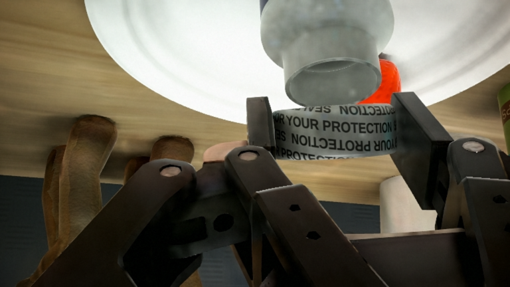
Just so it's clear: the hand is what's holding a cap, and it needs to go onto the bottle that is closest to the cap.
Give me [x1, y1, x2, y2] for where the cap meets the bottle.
[220, 0, 410, 190]
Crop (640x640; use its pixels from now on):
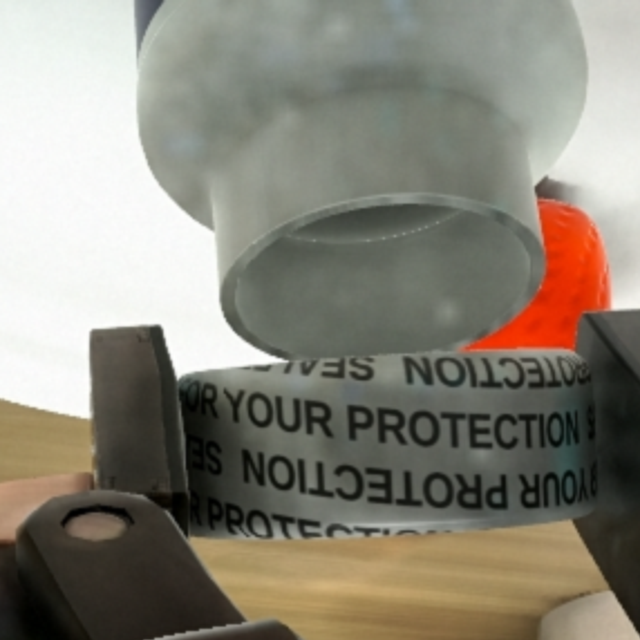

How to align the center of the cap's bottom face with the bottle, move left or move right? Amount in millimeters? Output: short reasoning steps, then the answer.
Leading end at (374, 362), bottle at (381, 289)
Gap along the axis ≈ 10.1 mm
Pushed straight on, it lands at (363, 271)
Its miss has a component of 15.9 px left
Scale that way ≈ 10.36 px/mm
Offset = 15.9 / 10.36 = 1.5 mm
Answer: right, 1.5 mm

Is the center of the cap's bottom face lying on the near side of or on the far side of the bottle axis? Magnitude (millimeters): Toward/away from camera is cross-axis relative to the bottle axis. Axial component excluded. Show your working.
Leading end at (374, 362), bottle at (381, 289)
Gap along the axis ≈ 10.1 mm
Pushed straight on, it lands at (363, 271)
Its miss has a component of 19.9 px to the near side
Scale that way ≈ 5.4 px/mm
Offset = 19.9 / 5.4 = 3.7 mm
Answer: near side, 3.7 mm

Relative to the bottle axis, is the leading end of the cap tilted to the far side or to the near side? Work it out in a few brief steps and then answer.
If it were straight, the cap would be seen about 61° from end-on
It's seen about 88° from end-on
Its rear end leans 88 - 61 = 27° to the far side, so its leading end points to the near side
Answer: near side

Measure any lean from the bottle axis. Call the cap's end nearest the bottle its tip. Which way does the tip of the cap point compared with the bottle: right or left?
Right

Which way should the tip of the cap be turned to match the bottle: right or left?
Left
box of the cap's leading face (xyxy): [168, 346, 585, 376]
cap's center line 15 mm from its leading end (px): (382, 521)
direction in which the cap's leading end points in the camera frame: [-0.06, -1.00, -0.03]
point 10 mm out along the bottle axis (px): (392, 378)
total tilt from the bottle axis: 27°
